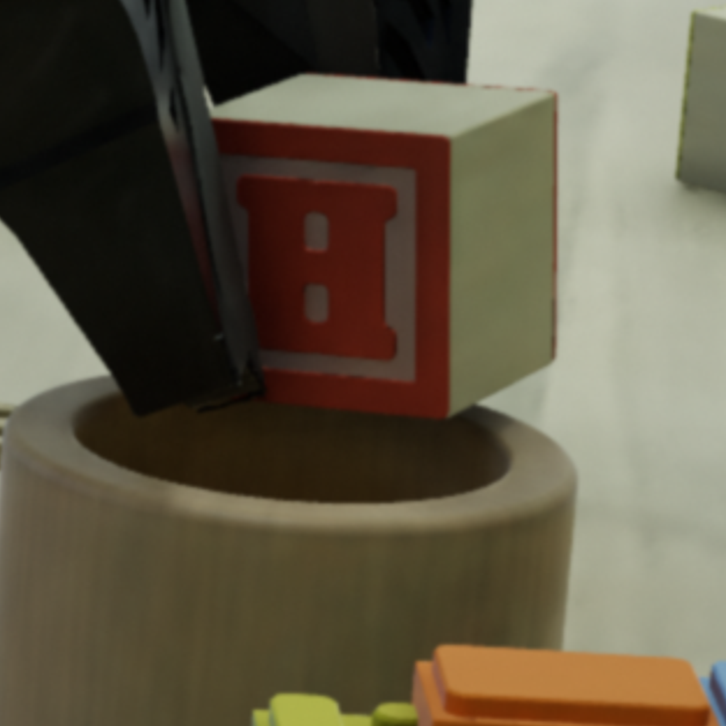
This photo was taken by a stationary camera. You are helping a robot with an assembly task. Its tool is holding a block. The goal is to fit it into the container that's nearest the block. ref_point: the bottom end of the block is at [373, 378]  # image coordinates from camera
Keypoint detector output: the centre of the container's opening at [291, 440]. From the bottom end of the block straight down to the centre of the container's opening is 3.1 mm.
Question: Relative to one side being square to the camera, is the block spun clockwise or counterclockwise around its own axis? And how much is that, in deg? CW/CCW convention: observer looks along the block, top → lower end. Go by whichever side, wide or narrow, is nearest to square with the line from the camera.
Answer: 23 degrees clockwise
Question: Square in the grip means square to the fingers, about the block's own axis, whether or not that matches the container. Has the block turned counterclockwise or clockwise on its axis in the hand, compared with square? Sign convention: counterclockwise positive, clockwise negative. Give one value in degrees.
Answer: -1
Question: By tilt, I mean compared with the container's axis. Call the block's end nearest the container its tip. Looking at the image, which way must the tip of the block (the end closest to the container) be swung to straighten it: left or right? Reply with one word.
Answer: left
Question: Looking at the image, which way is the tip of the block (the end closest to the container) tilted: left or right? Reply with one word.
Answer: right
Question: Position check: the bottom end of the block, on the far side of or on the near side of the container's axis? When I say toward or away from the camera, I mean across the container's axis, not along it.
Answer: far side
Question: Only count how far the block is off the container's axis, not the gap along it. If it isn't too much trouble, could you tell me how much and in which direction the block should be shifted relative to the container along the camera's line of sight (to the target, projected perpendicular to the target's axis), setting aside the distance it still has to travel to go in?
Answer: 15.7 mm toward the camera
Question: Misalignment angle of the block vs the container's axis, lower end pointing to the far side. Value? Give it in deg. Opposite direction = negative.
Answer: -2
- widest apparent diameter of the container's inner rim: 440 px
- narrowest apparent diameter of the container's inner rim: 115 px
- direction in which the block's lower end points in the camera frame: [0.00, 0.98, 0.18]
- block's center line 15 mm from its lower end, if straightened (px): [385, 238]
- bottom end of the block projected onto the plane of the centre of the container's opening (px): [370, 407]
